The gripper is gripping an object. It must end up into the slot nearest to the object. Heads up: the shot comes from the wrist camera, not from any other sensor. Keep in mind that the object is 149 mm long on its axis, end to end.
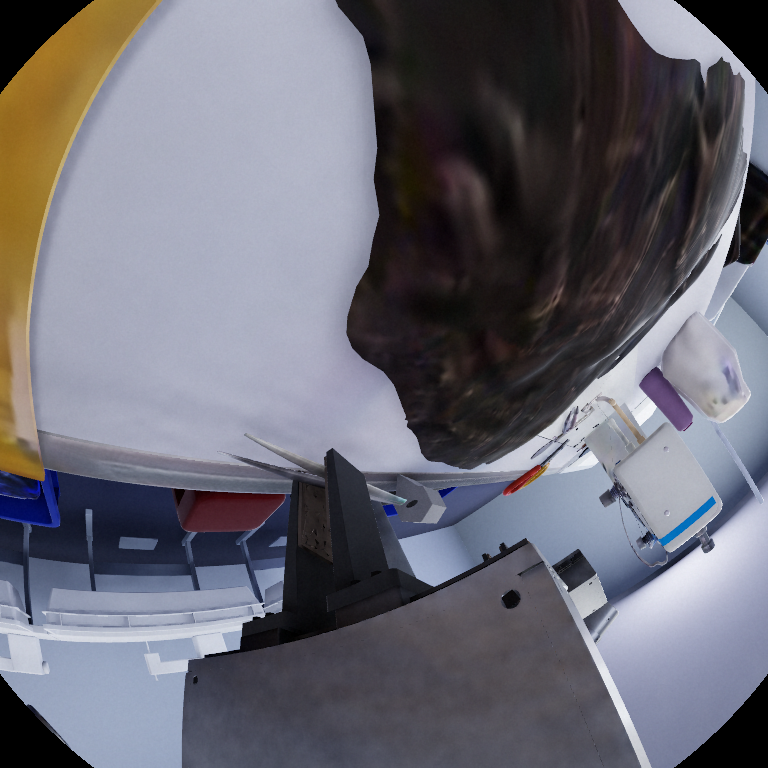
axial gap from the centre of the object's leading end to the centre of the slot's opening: 31.0 mm
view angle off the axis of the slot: 21°
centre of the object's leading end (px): [402, 502]
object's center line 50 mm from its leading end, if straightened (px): [370, 495]
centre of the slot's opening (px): [412, 503]
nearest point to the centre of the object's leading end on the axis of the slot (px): [397, 500]
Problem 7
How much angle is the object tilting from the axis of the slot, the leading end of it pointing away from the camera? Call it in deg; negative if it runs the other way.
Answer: -4
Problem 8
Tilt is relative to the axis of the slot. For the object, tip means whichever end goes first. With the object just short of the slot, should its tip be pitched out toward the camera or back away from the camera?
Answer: Back away from the camera
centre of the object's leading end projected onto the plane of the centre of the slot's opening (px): [417, 505]
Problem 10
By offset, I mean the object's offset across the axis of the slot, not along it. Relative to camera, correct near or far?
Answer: Far
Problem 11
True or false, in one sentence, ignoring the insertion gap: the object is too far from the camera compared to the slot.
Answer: False, it is not too far from the camera.
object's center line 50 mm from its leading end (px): [366, 491]
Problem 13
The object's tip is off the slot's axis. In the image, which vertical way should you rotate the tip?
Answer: Up
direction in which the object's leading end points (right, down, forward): [0.48, 0.43, 0.77]
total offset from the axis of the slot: 4.8 mm
